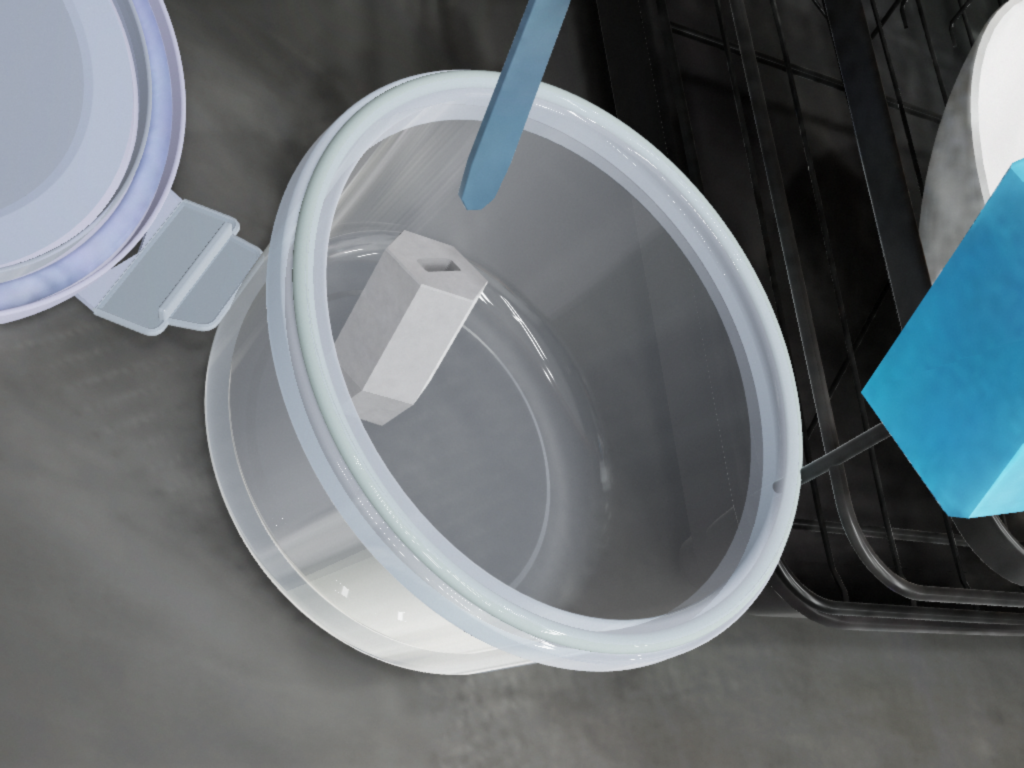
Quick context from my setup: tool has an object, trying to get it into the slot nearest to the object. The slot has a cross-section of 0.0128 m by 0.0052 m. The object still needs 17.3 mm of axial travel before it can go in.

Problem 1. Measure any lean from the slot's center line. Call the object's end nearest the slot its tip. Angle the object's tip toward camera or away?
toward
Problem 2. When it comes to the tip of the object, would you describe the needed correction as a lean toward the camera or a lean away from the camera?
Toward
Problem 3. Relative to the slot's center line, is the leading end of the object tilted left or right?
right
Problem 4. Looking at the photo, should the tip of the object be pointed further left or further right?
It should be pointed further left.
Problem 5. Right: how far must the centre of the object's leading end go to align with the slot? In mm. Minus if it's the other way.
0
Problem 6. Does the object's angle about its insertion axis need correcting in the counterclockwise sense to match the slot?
Yes.
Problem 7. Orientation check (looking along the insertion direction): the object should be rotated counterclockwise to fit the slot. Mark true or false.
True
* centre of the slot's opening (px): [438, 264]
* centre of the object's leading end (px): [471, 207]
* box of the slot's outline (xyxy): [417, 257, 459, 271]
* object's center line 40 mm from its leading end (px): [523, 59]
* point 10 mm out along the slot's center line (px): [456, 231]
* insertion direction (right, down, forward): [-0.47, 0.76, 0.46]
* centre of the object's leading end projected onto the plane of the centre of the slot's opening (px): [439, 265]
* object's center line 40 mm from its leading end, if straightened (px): [552, 64]
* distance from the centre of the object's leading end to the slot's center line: 0 mm
